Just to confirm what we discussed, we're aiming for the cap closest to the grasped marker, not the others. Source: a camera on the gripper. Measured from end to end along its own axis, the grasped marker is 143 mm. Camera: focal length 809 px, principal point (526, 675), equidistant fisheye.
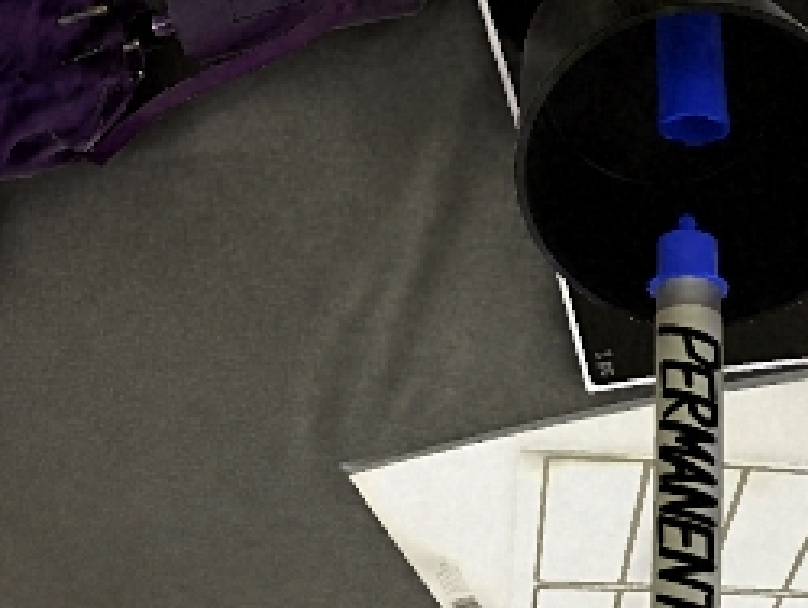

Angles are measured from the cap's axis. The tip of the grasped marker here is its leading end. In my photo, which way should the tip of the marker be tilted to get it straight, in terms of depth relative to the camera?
Toward the camera
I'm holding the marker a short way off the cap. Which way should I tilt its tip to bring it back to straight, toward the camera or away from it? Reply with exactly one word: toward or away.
toward
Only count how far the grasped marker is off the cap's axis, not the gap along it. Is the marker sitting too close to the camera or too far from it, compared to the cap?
Too close
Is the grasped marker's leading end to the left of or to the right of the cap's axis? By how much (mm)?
2.4 mm left
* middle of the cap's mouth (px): (693, 129)
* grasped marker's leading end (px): (686, 214)
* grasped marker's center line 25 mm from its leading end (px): (688, 310)
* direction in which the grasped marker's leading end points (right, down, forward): [0.04, -1.00, -0.04]
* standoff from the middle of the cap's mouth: 28.2 mm
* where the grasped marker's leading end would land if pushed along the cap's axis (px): (683, 111)
